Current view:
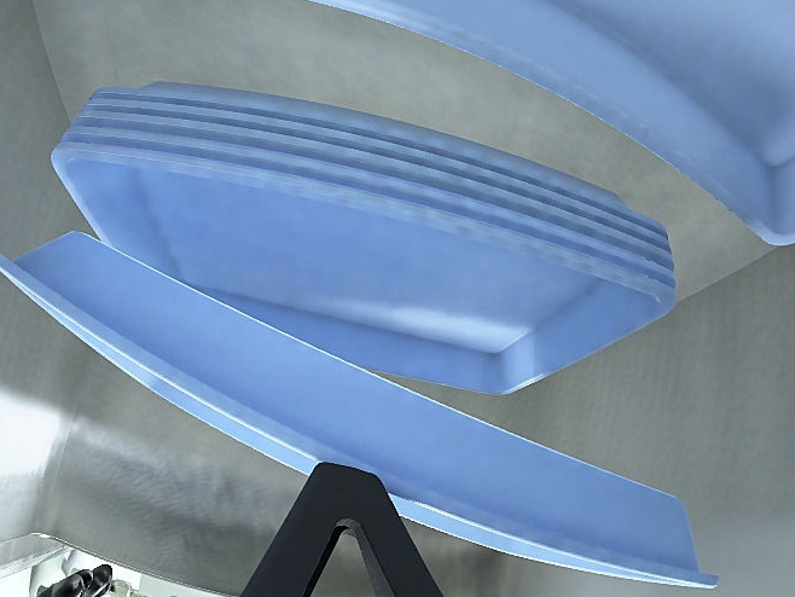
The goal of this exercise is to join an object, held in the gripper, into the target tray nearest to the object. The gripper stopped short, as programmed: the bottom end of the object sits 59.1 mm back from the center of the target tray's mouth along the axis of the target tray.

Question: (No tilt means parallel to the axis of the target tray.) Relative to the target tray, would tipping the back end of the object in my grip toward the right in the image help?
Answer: Yes

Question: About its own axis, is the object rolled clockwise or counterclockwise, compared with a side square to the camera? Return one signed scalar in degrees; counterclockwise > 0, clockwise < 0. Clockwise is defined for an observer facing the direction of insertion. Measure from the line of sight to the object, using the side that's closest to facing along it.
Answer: 0

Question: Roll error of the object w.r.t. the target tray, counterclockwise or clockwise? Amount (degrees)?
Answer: Counterclockwise, 3°

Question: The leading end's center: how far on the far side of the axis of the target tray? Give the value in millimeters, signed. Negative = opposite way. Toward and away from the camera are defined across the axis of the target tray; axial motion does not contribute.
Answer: -13.0

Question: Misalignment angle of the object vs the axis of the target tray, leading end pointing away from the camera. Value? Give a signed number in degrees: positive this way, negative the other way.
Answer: 2

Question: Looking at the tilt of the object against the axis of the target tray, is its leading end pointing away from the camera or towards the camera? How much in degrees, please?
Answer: Away, 2°
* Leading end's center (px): [354, 420]
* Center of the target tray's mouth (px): [346, 313]
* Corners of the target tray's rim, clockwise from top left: [54, 155], [672, 302], [499, 394], [162, 317]
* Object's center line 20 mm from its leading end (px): [337, 458]
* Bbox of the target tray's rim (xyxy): [54, 155, 672, 394]
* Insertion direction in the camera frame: [0.19, -0.89, 0.41]
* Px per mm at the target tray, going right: 1.8
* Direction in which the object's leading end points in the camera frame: [0.41, -0.81, 0.42]
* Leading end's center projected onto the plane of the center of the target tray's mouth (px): [375, 309]
